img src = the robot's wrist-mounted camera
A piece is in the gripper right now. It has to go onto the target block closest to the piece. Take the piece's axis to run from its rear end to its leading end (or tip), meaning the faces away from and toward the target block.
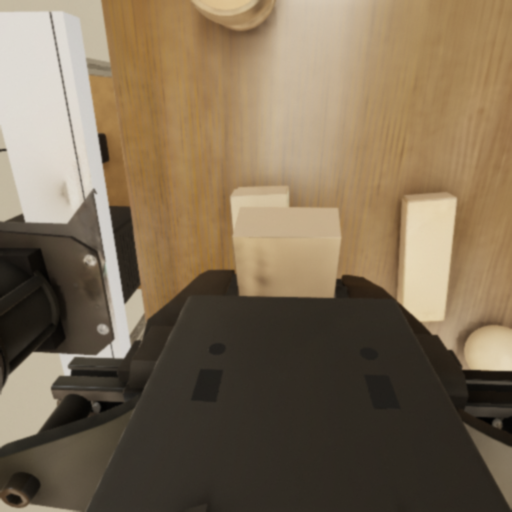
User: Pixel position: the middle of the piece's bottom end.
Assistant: [286, 283]
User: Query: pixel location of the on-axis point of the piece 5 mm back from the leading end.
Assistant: [285, 294]
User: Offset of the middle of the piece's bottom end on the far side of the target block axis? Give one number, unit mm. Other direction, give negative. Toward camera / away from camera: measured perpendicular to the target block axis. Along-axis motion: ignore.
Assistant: -20
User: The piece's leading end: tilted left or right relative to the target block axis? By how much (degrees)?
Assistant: left, 1°
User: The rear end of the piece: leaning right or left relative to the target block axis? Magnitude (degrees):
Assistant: right, 1°
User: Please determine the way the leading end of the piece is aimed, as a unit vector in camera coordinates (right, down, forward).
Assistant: [0.07, -0.63, 0.77]
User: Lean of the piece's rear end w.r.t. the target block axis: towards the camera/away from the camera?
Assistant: away
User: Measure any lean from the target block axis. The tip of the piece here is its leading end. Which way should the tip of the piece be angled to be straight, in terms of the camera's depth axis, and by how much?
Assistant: Away from the camera, 15°
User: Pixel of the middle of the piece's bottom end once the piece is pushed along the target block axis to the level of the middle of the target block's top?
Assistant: [286, 216]
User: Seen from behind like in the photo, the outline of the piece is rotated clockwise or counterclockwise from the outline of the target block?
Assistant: clockwise
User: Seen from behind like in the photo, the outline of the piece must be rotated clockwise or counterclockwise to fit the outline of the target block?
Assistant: counterclockwise
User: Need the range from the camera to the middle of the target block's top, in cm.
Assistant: 20.1 cm
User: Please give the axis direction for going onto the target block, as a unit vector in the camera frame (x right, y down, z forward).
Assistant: [0.08, -0.40, 0.91]
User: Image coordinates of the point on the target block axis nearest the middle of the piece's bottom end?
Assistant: [247, 329]
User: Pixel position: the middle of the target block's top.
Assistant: [261, 249]
